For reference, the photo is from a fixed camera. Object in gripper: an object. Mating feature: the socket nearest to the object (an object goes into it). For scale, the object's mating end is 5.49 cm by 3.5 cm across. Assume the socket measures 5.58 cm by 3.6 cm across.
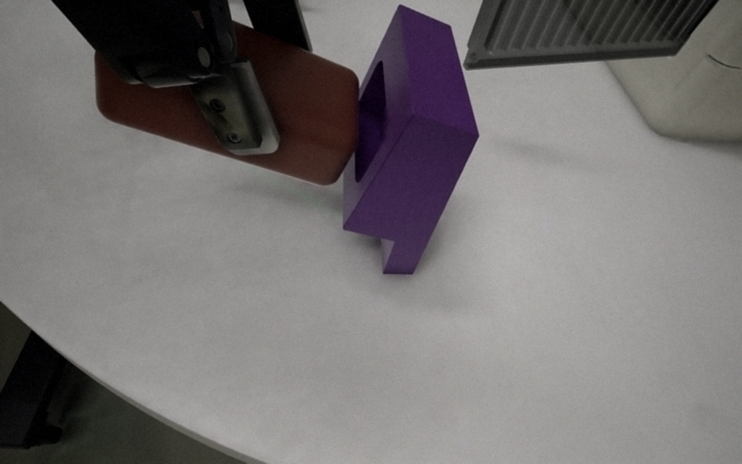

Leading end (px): [349, 131]
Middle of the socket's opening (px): [368, 120]
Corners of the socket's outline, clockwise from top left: [382, 53], [388, 133], [355, 190], [354, 111]
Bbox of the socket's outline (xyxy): [354, 53, 388, 190]
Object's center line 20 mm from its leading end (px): [308, 117]
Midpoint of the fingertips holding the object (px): [281, 109]
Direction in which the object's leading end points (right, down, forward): [0.91, 0.25, 0.34]
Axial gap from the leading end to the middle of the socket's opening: 6.6 mm
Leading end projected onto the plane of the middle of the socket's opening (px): [362, 135]
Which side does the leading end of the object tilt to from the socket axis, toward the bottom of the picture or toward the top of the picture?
Down
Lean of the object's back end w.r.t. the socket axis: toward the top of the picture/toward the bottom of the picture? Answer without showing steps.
Up
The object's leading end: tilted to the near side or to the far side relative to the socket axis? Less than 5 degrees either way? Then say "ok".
ok
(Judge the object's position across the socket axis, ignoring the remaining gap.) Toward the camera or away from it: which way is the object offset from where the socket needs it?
Away
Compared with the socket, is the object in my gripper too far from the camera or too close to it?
It's too far from the camera.
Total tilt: 2.6 degrees
